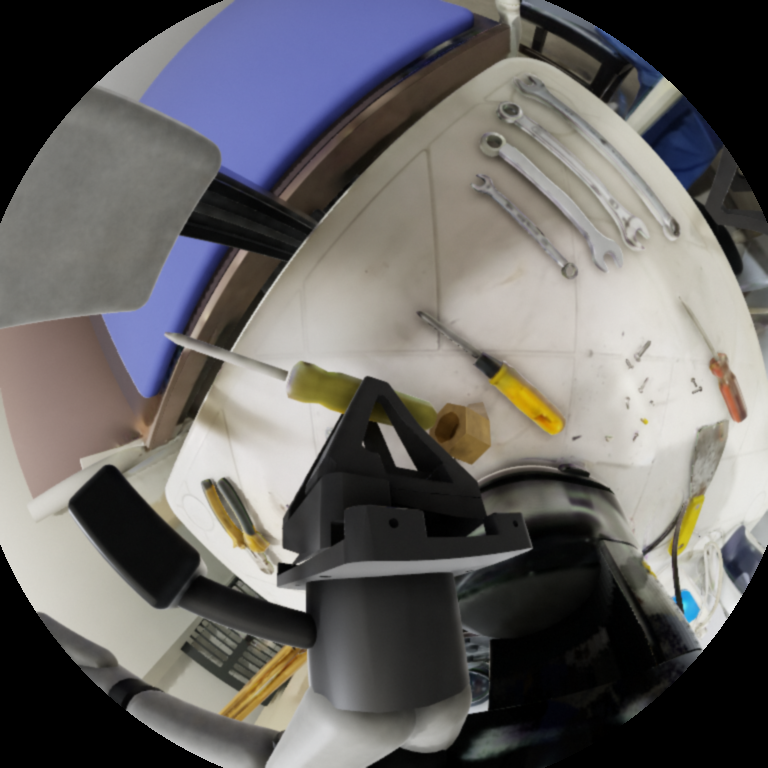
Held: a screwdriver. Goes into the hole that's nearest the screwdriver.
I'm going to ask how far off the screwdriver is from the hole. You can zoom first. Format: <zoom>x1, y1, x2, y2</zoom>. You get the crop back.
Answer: <zoom>350, 310, 550, 510</zoom>
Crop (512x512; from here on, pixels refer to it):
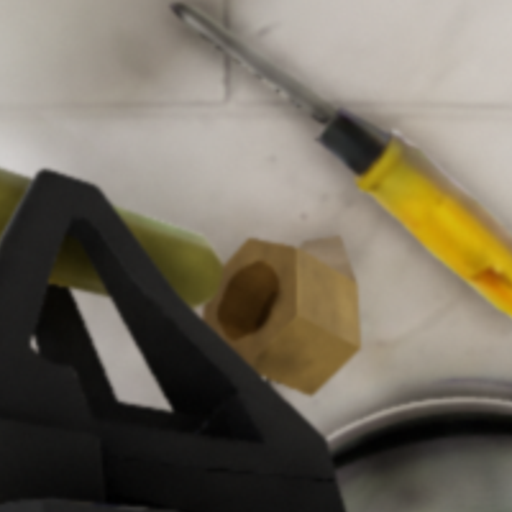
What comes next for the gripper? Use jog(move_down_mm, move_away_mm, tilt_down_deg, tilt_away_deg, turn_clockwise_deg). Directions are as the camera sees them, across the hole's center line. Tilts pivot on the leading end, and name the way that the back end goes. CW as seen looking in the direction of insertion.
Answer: jog(0.0, 0.0, -9, -4, 0)
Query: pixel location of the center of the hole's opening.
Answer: (247, 299)
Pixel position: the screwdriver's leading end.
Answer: (208, 279)
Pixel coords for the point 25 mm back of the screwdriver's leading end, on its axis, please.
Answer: (120, 253)
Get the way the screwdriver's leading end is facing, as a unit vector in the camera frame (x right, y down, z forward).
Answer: [0.88, 0.29, 0.39]
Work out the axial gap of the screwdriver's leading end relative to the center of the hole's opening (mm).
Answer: 14.3
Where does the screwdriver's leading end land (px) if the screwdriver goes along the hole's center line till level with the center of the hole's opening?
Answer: (247, 299)
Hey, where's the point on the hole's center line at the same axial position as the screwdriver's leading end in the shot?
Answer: (208, 279)
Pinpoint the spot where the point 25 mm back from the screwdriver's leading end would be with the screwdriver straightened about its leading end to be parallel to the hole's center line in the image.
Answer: (131, 239)
